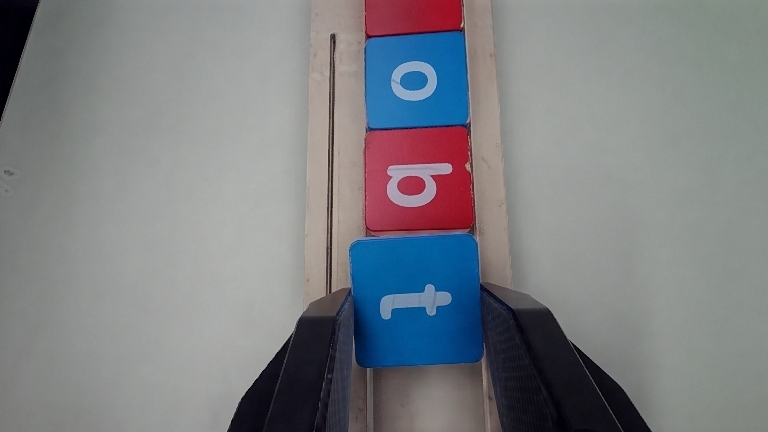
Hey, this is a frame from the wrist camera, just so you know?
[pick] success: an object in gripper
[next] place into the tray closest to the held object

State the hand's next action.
Tilt the object's rear end 4° left and 12° up in the image, pivoting on its leading end. Shift the object 2.3 mm right and 14.4 mm down in the image. Then guide it straight in.
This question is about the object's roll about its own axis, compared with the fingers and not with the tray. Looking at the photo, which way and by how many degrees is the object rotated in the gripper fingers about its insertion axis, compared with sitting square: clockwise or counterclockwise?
counterclockwise, 2°
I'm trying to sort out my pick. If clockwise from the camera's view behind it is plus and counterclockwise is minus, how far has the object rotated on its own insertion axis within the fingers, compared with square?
-2°
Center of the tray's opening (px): (424, 344)
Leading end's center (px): (414, 293)
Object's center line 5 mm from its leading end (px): (415, 297)
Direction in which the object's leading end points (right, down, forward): [0.03, -0.02, 1.00]
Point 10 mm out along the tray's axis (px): (424, 349)
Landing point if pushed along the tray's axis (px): (415, 293)
